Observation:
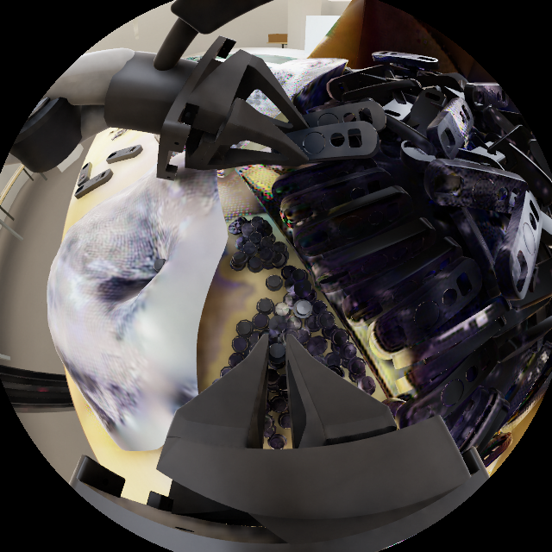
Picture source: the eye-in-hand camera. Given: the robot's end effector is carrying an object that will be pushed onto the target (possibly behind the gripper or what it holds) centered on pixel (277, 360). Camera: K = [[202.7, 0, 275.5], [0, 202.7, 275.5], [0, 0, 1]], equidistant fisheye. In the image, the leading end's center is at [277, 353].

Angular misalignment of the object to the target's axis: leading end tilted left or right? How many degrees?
Unclear from this view: somewhere between 10 degrees left and 19 degrees right. I'd look again from closer, or from another side.
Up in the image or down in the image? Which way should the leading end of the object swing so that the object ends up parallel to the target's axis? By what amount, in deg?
Hard to tell from this view: probably between 43 degrees up and 13 degrees up. I'd look again from closer, or from another side.
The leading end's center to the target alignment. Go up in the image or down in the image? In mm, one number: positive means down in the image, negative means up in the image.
4.2
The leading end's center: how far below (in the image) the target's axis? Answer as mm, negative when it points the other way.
-4.2
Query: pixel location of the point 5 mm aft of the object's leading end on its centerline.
[277, 350]
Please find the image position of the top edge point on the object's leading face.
[276, 343]
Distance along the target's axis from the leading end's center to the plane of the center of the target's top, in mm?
Can't tell exactly from nearly end-on: probably 0 to 13 mm. A side view would help.
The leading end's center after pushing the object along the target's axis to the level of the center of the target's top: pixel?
[277, 354]
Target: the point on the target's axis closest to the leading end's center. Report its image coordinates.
[276, 360]
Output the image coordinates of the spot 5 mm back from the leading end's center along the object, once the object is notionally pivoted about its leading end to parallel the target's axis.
[276, 353]
